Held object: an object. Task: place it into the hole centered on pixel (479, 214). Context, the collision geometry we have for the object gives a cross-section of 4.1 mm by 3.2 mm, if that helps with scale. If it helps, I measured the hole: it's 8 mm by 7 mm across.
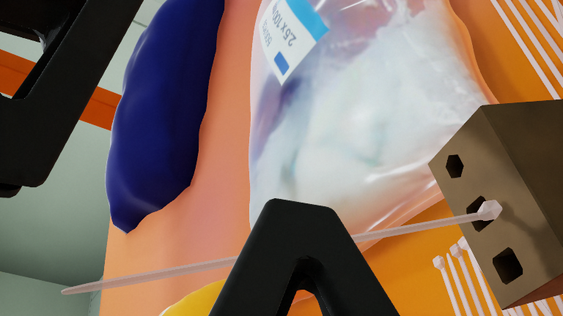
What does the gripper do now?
Roll the object 14.4 degrees clockwise, as seen from its rear end. Shift the object 7.5 mm to the far side. Then guide it straight in.
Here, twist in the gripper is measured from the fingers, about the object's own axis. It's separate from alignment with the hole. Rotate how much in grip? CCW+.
-10.3°
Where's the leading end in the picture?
(496, 209)
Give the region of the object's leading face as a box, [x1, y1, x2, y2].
[488, 198, 504, 219]
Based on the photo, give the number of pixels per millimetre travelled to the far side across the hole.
2.8
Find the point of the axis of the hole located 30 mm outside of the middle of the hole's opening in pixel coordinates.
(379, 231)
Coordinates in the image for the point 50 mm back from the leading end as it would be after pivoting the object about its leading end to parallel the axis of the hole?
(311, 241)
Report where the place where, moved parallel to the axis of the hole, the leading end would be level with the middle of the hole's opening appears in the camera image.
(501, 208)
